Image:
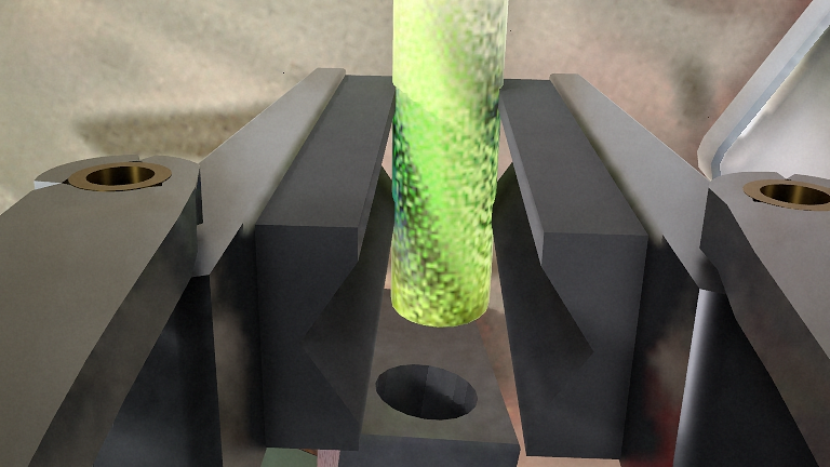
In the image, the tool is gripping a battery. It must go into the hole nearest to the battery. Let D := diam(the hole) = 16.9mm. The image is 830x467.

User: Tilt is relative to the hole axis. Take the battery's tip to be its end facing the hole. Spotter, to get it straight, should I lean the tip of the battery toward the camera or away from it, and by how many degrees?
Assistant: Toward the camera, 5°
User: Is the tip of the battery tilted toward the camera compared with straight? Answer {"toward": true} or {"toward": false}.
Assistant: {"toward": false}
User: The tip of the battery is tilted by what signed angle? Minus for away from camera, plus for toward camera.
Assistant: -5°
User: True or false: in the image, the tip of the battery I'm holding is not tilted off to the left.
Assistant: True
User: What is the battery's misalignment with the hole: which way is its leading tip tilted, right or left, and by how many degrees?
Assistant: Right, 7 degrees
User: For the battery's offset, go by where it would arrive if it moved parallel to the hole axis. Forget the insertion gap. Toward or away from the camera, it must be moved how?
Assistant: Away from the camera
